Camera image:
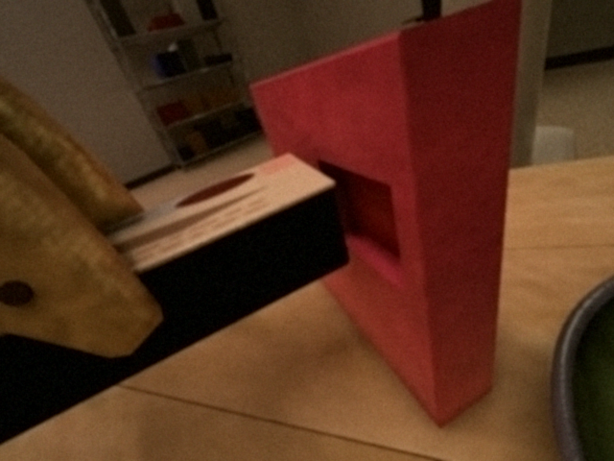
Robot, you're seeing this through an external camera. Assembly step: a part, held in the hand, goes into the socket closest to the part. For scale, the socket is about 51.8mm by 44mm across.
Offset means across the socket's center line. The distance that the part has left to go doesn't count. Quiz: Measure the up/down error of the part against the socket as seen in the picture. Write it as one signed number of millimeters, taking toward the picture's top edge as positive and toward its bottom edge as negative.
+12.9 mm

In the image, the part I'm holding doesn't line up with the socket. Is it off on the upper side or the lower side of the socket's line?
upper

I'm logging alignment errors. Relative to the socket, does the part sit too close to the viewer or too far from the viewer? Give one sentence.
It sits too far from the viewer.

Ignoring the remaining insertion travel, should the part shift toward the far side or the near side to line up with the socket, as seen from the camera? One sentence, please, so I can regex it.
It should shift toward the near side.

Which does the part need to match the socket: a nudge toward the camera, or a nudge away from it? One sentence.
It needs a nudge toward the camera.
